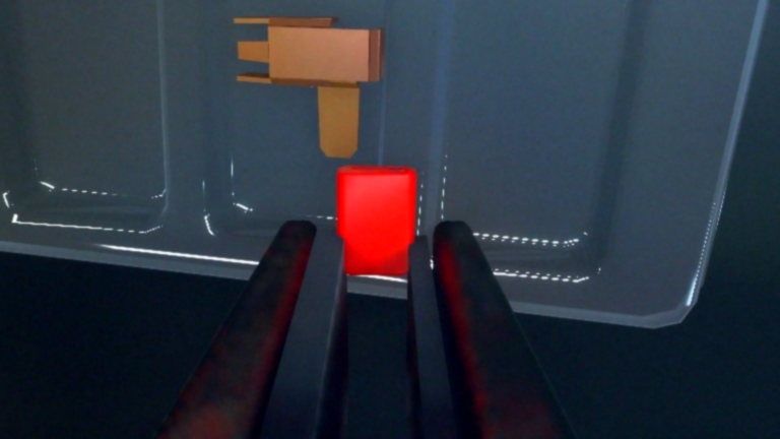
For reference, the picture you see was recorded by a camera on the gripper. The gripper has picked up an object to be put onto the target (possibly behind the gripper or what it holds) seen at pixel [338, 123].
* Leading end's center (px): (376, 214)
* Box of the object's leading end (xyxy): [339, 163, 415, 263]
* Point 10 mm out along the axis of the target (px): (316, 143)
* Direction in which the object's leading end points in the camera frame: [0.00, -0.30, 0.95]
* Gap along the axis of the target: 4.0 mm
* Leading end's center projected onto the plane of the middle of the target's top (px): (381, 203)

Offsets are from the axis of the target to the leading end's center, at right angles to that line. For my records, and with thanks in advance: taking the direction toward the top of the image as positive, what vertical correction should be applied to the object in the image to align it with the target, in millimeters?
+9.0 mm

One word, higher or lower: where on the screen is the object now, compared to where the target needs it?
lower

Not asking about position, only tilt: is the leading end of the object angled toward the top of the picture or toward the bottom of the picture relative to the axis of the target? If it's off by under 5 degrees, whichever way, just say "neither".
neither

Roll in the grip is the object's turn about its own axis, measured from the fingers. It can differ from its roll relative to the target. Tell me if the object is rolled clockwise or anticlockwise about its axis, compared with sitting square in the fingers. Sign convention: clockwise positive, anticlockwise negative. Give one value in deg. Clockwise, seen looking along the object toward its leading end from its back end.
1

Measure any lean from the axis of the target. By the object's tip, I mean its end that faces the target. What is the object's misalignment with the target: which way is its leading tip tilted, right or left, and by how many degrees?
Left, 8 degrees

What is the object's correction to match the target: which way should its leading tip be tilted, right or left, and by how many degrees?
Right, 8 degrees
